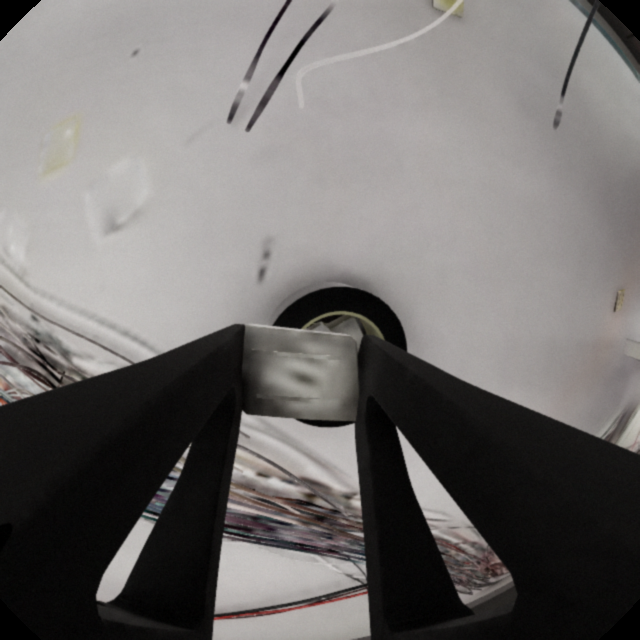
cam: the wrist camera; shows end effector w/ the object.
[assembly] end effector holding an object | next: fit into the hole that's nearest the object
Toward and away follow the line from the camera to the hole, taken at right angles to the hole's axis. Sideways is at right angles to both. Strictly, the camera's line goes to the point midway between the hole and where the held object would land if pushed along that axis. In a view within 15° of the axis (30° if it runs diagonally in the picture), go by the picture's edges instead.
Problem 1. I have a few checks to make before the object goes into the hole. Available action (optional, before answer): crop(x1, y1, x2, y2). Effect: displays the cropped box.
crop(70, 80, 440, 450)
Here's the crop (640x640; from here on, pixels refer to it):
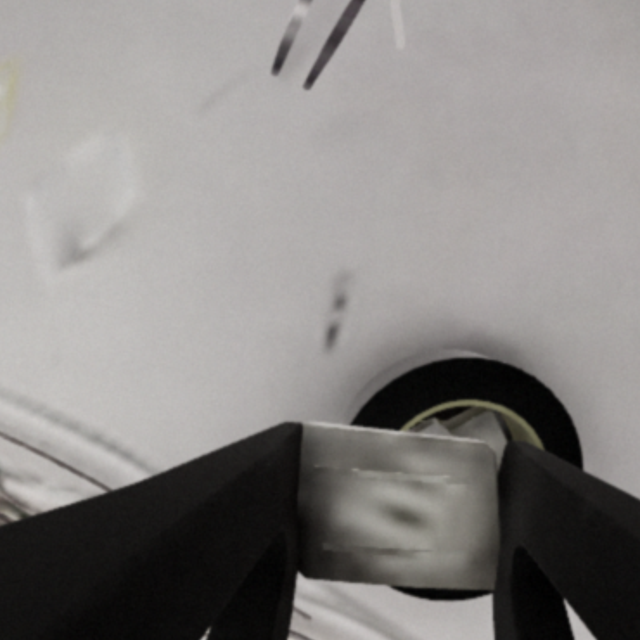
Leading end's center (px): (399, 500)
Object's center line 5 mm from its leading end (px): (400, 506)
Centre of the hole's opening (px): (465, 490)

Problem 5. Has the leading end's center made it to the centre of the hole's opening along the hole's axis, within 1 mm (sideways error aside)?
No
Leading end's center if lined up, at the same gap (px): (513, 557)
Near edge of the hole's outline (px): (426, 416)

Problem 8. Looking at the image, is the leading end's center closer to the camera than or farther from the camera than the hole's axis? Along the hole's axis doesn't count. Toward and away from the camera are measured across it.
Closer

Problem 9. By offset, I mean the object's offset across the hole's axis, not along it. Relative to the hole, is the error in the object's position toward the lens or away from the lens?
Toward the lens
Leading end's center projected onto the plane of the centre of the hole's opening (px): (381, 443)
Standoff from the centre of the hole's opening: 32.1 mm

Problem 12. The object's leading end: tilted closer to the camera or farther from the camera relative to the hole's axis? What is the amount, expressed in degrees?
Farther, 12°
